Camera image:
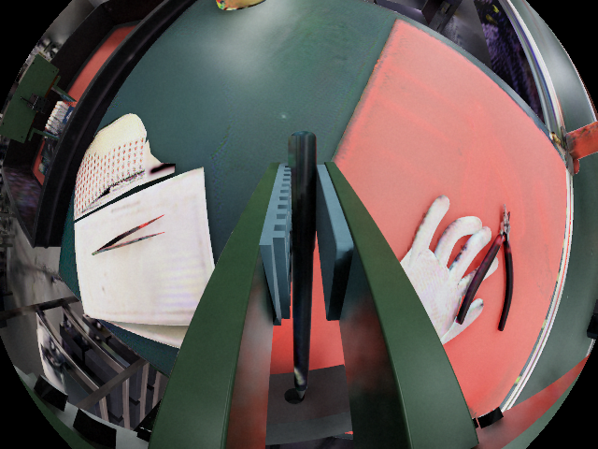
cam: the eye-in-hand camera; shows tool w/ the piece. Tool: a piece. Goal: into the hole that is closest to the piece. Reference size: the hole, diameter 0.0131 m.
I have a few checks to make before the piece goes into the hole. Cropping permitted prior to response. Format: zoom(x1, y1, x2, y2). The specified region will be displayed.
zoom(230, 340, 330, 440)
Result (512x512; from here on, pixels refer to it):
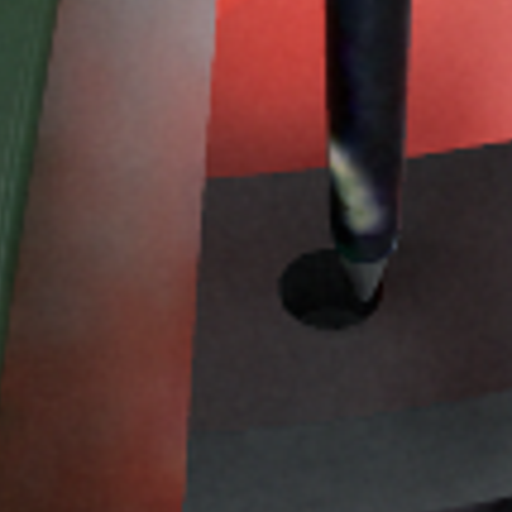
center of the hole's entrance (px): (330, 288)
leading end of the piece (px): (364, 296)
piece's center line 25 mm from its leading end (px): (365, 186)
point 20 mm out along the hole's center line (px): (328, 203)
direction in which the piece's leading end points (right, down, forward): [0.00, 0.97, 0.26]
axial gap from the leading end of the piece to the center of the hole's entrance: 3 mm
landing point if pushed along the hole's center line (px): (363, 306)

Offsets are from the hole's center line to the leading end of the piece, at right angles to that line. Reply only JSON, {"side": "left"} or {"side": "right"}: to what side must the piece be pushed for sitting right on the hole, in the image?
{"side": "left"}

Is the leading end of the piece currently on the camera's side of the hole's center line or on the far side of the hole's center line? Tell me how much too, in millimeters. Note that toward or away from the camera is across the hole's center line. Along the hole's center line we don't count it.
3 mm to the camera's side

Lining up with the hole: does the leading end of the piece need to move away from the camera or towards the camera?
away
